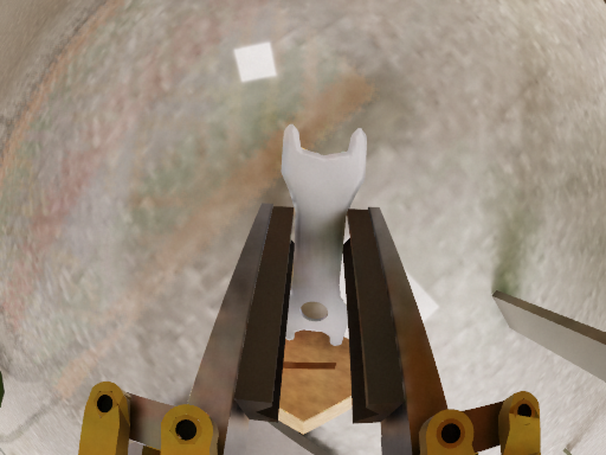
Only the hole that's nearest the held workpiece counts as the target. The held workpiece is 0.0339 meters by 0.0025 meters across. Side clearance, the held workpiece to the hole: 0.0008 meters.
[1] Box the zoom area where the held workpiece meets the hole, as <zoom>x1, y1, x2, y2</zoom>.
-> <zoom>150, 60, 510, 420</zoom>
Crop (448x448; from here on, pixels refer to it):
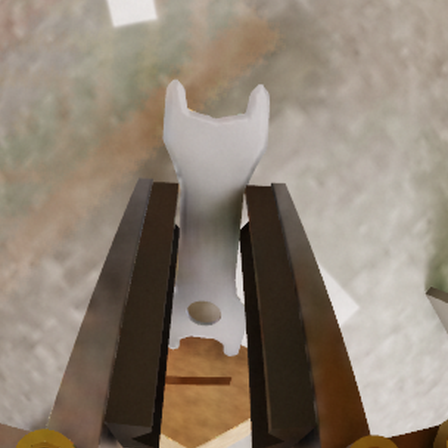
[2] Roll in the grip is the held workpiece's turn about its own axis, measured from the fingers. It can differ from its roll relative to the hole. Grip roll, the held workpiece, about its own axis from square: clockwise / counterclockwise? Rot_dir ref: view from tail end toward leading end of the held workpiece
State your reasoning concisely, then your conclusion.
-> Across its leading end, its midline runs from (168, 347) to (234, 355)
Square in the fingers, that would run from (167, 350) to (234, 352)
So it's rolled about 6° clockwise
Answer: Clockwise
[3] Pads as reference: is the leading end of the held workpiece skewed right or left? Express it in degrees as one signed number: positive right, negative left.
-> 0
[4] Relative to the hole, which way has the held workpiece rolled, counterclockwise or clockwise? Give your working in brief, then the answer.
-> Across its leading end, its midline runs from (168, 347) to (234, 355)
Matched to the hole, that would run from (167, 350) to (234, 352)
So it's rolled about 7° clockwise
Answer: Clockwise
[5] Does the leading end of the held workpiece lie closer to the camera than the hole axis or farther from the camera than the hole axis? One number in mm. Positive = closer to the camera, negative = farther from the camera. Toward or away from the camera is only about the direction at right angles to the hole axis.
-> -10.4
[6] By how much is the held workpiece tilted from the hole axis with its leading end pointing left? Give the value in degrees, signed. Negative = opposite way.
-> 1
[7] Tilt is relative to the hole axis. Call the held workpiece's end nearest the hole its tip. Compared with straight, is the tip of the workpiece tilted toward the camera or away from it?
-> The tip is tilted 8° toward the camera.
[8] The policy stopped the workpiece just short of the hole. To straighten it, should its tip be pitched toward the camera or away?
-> Its tip should be pitched away from the camera.
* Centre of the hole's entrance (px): (192, 380)
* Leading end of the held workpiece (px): (201, 351)
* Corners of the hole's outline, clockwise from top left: (151, 375), (232, 376), (233, 385), (150, 383)
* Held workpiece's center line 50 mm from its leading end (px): (208, 256)
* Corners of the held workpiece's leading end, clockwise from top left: (169, 345), (235, 353), (234, 357), (168, 349)
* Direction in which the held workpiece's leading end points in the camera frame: [-0.03, 0.89, 0.46]
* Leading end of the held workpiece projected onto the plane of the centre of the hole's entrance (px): (200, 360)
